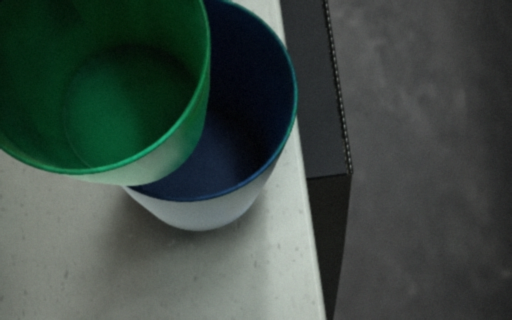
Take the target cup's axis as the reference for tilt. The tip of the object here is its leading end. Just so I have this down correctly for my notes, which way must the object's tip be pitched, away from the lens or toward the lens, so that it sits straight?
Toward

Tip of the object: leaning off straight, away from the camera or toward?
Away

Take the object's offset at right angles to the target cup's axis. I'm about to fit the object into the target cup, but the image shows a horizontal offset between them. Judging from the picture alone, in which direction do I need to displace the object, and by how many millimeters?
Right, 19.9 mm.

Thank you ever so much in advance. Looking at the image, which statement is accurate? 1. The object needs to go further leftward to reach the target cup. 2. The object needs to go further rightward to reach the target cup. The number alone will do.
2

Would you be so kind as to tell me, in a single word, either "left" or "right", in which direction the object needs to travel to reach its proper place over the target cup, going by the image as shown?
right

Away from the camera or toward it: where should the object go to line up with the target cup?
Away from it

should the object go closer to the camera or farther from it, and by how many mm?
farther from the camera, 7.3 mm

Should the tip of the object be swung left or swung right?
It should be swung left.

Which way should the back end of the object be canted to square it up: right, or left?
It should be canted right.
